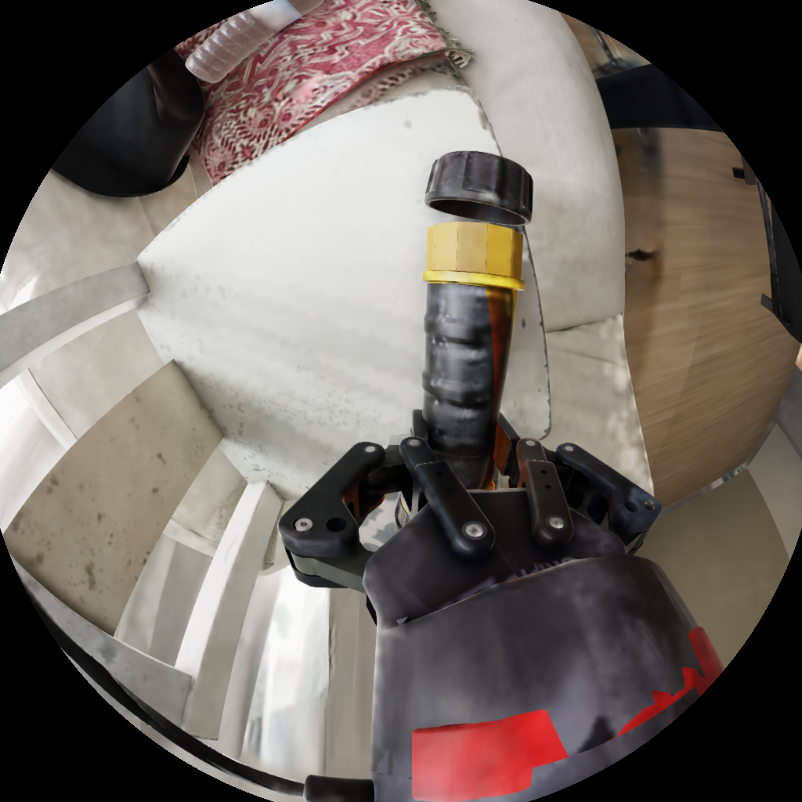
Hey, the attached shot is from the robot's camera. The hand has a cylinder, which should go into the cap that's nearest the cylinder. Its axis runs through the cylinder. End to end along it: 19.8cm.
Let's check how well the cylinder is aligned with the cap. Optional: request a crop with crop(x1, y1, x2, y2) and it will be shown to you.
crop(310, 80, 770, 540)
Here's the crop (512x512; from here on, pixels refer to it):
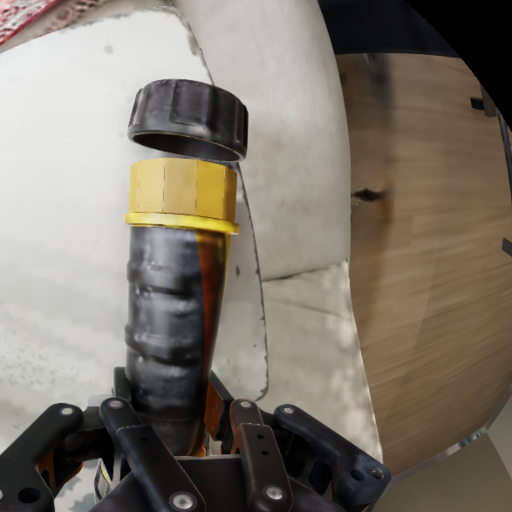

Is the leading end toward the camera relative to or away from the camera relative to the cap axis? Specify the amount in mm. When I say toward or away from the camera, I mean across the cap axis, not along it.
Hard to tell from this view: somewhere between 8 mm toward and 4 mm away. A closer look or another angle would help.
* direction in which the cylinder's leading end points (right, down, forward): [0.03, -0.92, -0.38]
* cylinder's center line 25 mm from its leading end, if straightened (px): [174, 224]
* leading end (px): [184, 170]
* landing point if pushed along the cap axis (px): [187, 147]
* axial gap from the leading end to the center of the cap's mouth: 11 mm
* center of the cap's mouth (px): [186, 147]

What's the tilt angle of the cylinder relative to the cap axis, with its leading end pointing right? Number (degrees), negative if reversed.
-7

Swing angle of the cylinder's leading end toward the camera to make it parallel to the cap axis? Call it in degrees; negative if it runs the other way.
5

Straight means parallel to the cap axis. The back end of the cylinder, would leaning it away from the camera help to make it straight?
Yes
